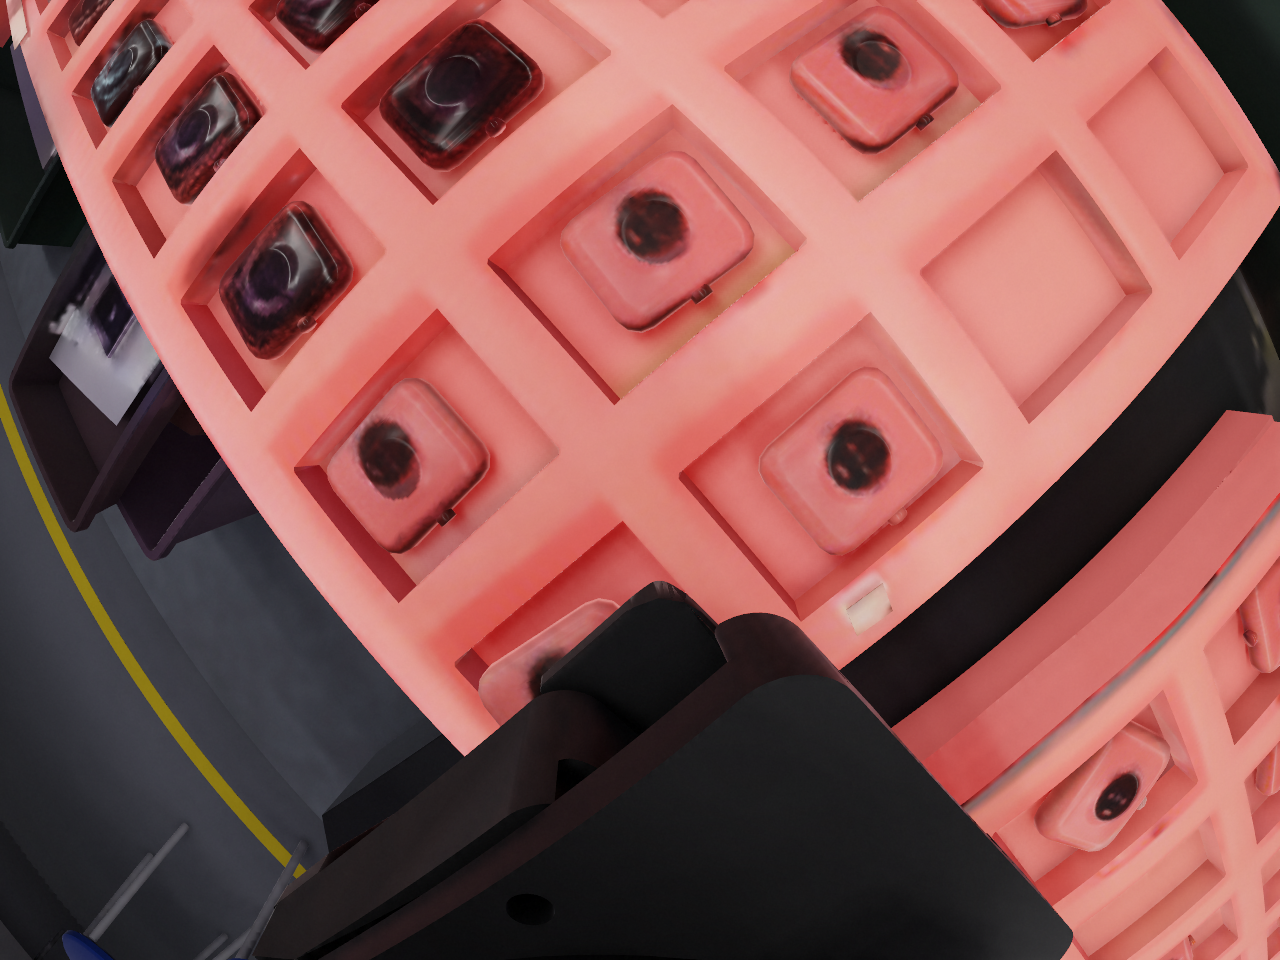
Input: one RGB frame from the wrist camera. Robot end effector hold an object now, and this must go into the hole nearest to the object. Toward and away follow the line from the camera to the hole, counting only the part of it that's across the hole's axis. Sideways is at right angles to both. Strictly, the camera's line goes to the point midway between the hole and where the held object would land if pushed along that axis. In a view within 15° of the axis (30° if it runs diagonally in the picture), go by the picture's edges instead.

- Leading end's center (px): (580, 687)
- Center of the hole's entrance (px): (594, 666)
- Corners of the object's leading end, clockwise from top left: (472, 675), (608, 586), (690, 696), (555, 776)
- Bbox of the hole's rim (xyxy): [451, 519, 749, 786]
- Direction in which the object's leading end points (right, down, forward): [-0.01, -0.07, 1.00]
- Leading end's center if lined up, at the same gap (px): (589, 680)
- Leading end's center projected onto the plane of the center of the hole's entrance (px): (586, 673)
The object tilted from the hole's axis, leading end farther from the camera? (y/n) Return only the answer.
Yes
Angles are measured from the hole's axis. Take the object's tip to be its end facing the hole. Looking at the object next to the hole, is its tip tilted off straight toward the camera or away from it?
Its tip is tilted off away from the camera.
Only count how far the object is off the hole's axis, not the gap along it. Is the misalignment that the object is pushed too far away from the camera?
Yes
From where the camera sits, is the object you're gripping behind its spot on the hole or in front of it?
Behind
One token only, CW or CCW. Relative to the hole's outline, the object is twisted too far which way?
CW
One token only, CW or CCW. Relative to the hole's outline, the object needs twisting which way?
CCW
